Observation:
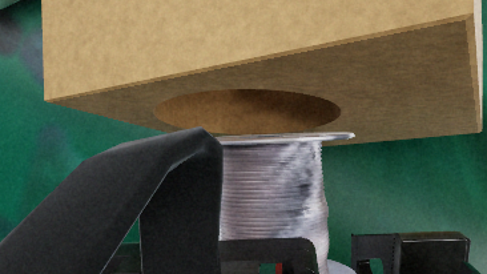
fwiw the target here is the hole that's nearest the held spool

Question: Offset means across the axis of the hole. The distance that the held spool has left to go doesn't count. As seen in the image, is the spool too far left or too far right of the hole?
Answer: Too far right
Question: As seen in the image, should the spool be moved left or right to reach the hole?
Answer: Left
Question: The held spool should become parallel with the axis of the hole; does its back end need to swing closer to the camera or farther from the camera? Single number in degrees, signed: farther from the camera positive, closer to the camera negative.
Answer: -12
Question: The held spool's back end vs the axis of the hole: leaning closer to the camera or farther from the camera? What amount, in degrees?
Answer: Farther, 12°
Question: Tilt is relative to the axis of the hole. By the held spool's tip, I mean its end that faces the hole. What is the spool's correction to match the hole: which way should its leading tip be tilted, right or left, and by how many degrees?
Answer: Right, 2 degrees
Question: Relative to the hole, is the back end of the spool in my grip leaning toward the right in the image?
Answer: Yes
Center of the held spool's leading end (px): (263, 135)
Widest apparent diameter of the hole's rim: 188 px
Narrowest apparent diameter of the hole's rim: 45 px
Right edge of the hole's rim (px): (339, 116)
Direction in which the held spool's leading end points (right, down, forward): [-0.03, -0.97, -0.24]
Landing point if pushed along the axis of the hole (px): (263, 117)
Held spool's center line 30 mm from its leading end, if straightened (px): (264, 216)
